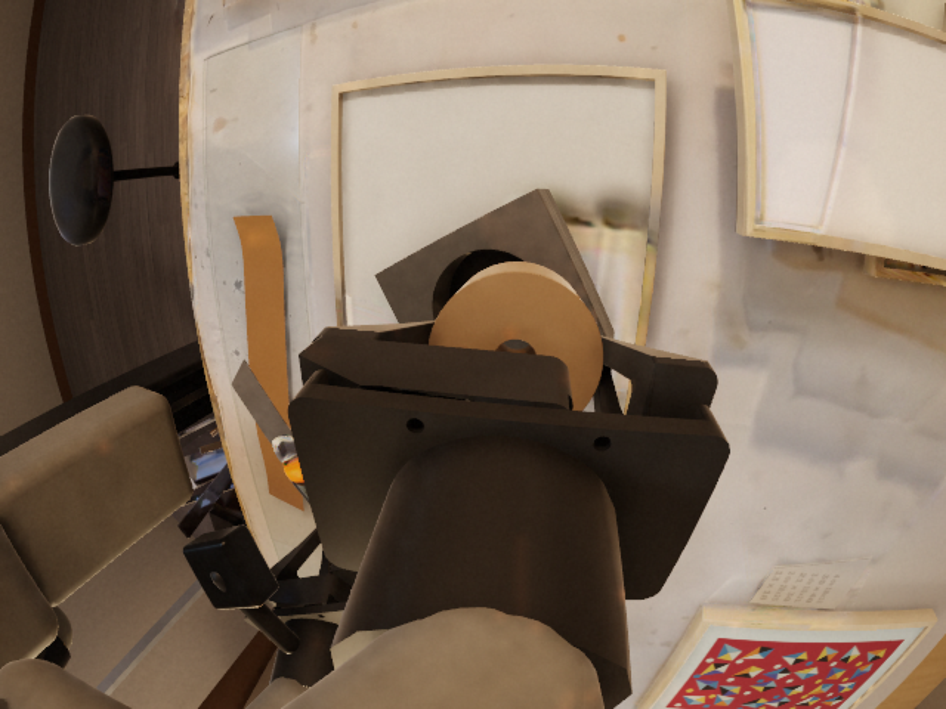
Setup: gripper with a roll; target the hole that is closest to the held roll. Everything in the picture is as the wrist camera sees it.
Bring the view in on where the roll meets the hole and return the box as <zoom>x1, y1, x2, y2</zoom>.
<zoom>330, 130, 700, 500</zoom>
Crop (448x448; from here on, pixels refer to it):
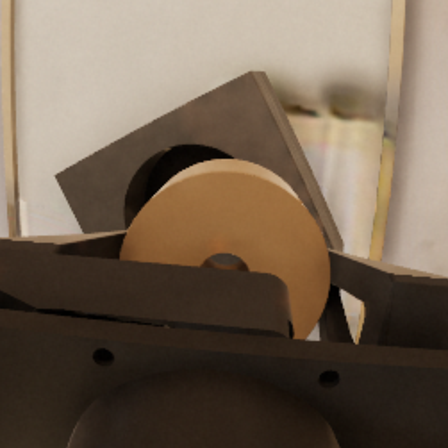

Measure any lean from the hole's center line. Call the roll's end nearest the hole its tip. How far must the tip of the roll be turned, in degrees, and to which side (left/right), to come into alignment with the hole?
11.6 degrees, right

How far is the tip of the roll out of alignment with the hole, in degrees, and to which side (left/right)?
11.6 degrees, left

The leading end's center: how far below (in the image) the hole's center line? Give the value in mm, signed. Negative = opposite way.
0.8

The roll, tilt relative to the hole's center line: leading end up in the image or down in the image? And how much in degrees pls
down, 4.0°

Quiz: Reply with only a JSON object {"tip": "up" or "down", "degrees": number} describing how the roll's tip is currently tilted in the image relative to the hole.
{"tip": "down", "degrees": 4.0}
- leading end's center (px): [226, 244]
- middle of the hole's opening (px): [193, 219]
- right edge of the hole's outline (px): [268, 225]
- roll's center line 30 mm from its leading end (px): [225, 264]
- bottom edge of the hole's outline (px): [192, 288]
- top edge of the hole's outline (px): [194, 144]
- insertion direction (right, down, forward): [0.31, -0.33, 0.89]
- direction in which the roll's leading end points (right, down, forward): [0.11, -0.28, 0.95]
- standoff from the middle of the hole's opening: 30.4 mm
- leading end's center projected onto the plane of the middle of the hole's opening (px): [241, 224]
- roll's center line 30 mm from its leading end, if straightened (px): [207, 268]
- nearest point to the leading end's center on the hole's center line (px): [173, 237]
